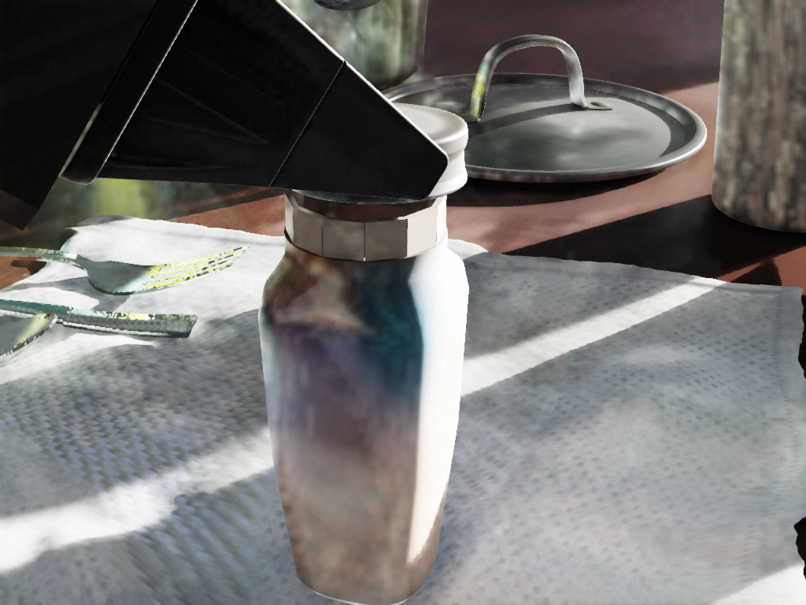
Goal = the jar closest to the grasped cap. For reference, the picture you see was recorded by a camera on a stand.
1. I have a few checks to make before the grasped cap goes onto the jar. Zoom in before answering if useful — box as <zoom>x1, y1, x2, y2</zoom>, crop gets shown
<zoom>260, 60, 570, 370</zoom>
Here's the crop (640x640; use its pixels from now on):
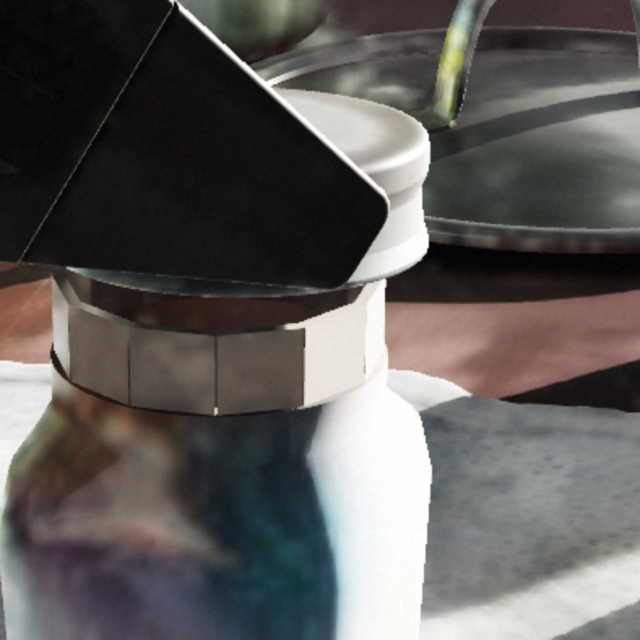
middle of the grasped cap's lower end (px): (236, 242)
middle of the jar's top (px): (218, 274)
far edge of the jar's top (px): (219, 220)
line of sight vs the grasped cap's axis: 74°
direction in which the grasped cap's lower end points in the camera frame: [-0.01, 0.93, 0.37]
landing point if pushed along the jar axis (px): (236, 259)
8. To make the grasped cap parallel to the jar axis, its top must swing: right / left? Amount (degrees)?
0°
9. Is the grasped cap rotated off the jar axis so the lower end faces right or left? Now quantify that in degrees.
0°
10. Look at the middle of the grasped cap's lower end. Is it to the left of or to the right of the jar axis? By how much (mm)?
1.9 mm right
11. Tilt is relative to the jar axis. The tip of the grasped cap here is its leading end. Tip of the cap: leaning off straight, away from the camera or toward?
Toward
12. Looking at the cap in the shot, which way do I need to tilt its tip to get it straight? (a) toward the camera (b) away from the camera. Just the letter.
b
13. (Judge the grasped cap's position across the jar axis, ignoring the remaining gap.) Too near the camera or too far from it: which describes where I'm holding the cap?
Too far from it.
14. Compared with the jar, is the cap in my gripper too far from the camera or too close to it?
It's too far from the camera.
